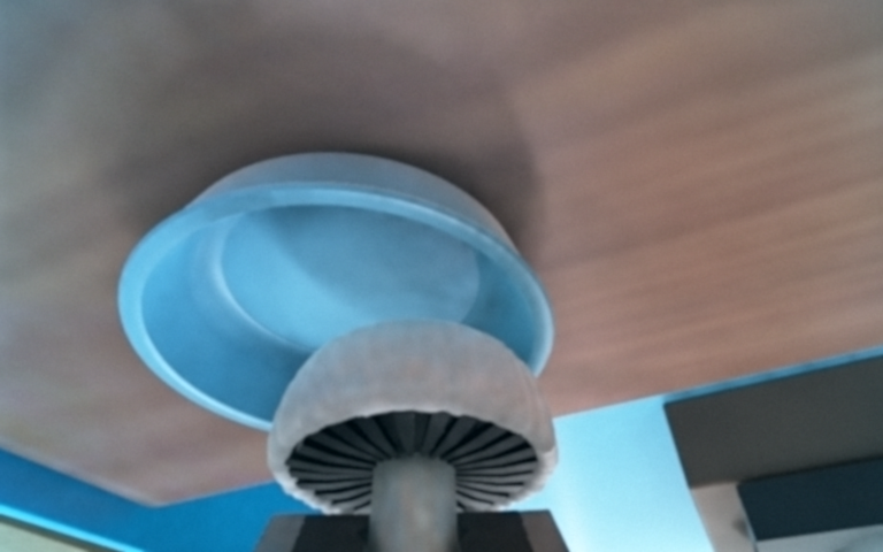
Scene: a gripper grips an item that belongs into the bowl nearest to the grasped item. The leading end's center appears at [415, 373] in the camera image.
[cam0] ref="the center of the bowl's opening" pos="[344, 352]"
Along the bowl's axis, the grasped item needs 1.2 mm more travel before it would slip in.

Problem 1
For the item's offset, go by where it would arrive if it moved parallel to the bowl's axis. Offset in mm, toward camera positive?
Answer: -3.8 mm

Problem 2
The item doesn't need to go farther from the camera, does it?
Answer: No, it doesn't.

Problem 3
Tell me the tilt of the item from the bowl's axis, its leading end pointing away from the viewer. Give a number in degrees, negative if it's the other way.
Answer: +1
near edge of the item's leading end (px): [426, 311]
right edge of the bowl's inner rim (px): [530, 363]
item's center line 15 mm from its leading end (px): [414, 452]
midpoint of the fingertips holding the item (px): [413, 550]
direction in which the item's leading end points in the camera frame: [-0.02, -0.73, 0.68]
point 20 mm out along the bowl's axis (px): [330, 463]
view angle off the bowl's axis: 56 degrees
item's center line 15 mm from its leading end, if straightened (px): [413, 453]
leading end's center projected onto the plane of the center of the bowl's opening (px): [416, 368]
